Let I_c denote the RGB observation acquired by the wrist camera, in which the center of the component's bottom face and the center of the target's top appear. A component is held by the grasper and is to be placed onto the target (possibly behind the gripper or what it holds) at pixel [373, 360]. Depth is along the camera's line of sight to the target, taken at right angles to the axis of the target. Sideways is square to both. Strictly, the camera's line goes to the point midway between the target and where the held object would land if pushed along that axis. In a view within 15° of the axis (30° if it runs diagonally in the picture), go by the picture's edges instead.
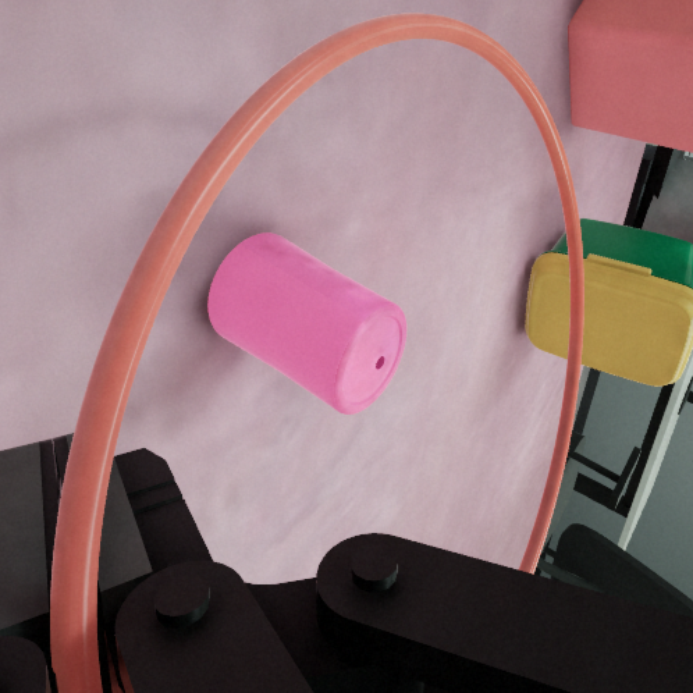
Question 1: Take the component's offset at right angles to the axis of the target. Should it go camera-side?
No.
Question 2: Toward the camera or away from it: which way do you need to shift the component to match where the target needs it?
Away
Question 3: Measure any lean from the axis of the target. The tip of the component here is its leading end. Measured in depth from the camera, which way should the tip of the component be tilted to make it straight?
Toward the camera
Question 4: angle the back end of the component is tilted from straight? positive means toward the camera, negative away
+9°
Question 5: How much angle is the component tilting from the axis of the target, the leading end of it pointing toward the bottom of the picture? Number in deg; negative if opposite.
11
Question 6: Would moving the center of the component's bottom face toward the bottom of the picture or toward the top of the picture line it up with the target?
up
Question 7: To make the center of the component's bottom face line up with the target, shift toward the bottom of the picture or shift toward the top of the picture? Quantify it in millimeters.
up, 2.9 mm
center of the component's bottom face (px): (441, 411)
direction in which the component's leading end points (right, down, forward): [-0.82, -0.09, 0.57]
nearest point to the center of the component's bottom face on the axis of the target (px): (464, 406)
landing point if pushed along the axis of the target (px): (345, 360)
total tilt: 14°
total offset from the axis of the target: 11.8 mm
